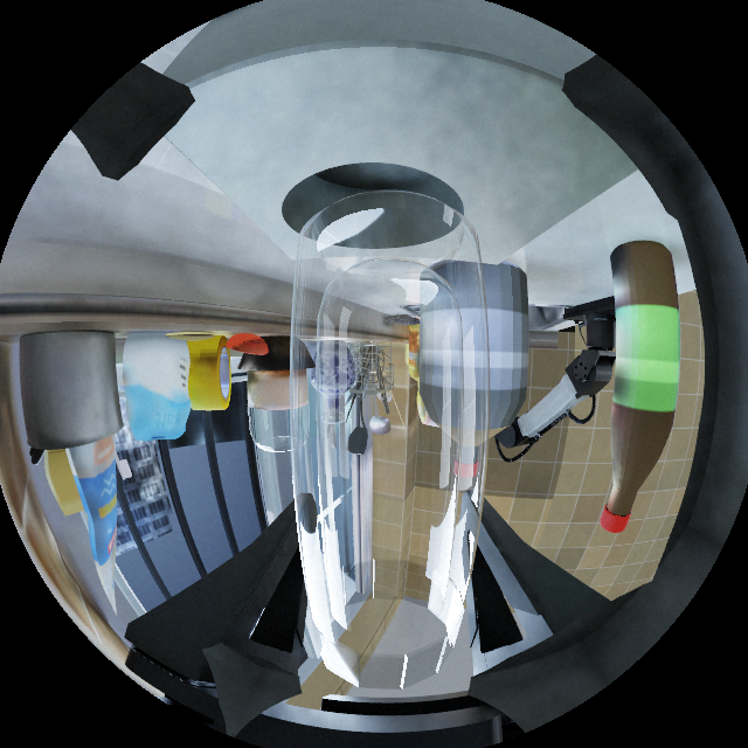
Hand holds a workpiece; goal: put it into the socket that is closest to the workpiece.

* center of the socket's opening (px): [372, 217]
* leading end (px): [388, 238]
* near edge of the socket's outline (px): [369, 162]
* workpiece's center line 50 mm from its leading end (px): [389, 387]
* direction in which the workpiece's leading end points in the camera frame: [0.00, -1.00, 0.04]
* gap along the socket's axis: 8.0 mm
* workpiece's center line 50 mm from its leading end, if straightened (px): [387, 385]
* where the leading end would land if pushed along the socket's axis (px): [388, 218]
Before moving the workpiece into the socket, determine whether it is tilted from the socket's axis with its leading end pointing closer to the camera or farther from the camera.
farther
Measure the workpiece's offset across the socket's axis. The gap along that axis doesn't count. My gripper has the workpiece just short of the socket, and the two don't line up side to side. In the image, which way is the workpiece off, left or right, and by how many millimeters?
Right, 5.2 mm
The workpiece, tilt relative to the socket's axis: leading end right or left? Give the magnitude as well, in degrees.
left, 1 degree
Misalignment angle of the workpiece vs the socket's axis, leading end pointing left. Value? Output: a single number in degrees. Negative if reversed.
1
